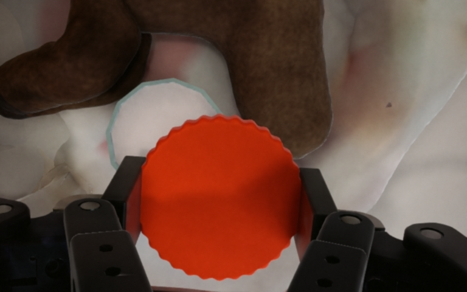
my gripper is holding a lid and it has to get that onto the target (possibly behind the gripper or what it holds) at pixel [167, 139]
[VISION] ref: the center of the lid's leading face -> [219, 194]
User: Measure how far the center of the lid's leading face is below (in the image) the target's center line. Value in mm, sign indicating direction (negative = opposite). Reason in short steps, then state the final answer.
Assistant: Leading end at [219, 194], target at [167, 139]
Gap along the axis ≈ 36.6 mm
Pushed straight on, it lands at [212, 180]
Its miss has a component of 41.7 px down in the image
Scale that way ≈ 2.63 px/mm
Offset = 41.7 / 2.63 = 15.9 mm
=> 15.9

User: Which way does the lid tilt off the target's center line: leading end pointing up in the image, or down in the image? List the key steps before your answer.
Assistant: Leading end at [219, 194]
10 mm back along its center line: [219, 204]
If it were straight, that would be at [222, 199]
The difference has a component of 4.3 px down in the image
At about 3.33 px/mm, that's 4.3 / 3.33 = 1.3 mm
Its rear end leans asin(1.3 / 10) = 7° that way, so its leading end points up in the image
=> up

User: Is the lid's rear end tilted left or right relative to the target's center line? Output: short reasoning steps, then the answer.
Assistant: Leading end at [219, 194]
10 mm back along its center line: [219, 204]
If it were straight, that would be at [222, 199]
The difference has a component of 2.8 px left
At about 3.35 px/mm, that's 2.8 / 3.35 = 0.8 mm
Its rear end leans asin(0.8 / 10) = 5° that way, so its leading end points right
=> left
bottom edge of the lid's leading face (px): [220, 272]
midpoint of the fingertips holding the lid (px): [219, 189]
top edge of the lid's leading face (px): [219, 112]
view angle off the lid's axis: 16 degrees
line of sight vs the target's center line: 3 degrees
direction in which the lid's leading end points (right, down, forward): [-0.01, -0.19, 0.98]
